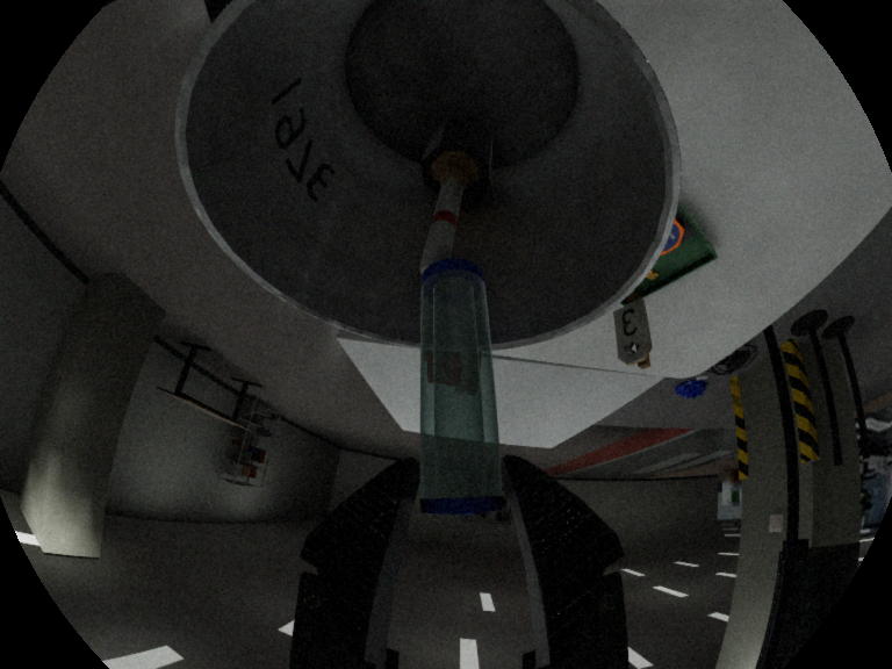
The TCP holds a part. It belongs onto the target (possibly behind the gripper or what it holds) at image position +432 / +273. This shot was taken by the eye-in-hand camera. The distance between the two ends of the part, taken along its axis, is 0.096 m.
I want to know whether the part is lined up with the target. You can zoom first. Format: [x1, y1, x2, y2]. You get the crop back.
[390, 220, 530, 360]
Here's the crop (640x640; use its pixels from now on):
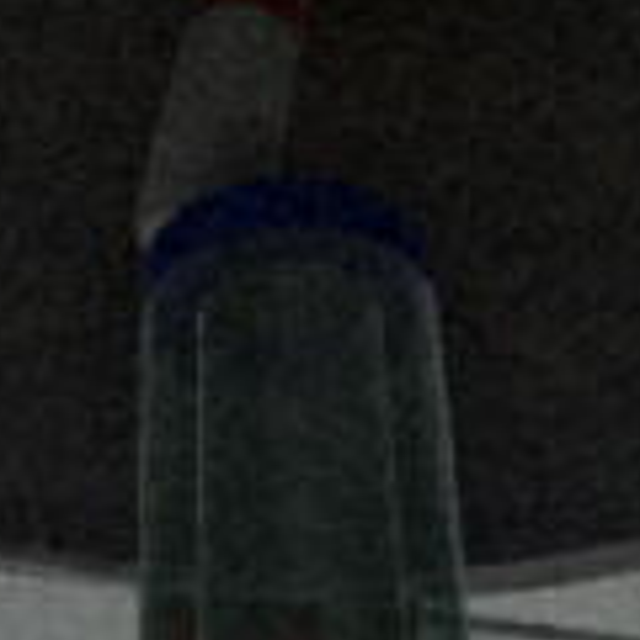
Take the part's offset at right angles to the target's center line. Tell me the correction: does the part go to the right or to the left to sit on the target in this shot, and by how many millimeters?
To the left, 9 millimeters
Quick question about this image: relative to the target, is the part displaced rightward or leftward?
It's displaced rightward.
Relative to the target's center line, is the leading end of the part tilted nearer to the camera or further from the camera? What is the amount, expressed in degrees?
2 deg further
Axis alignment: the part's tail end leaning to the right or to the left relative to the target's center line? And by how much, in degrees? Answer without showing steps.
10 deg right
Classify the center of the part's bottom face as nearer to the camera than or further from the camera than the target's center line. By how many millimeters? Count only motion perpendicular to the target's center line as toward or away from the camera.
3 mm nearer
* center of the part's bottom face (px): [287, 269]
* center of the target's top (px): [194, 246]
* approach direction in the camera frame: [0.15, -0.87, 0.46]
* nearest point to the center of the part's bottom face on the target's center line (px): [189, 269]
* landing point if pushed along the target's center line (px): [291, 246]
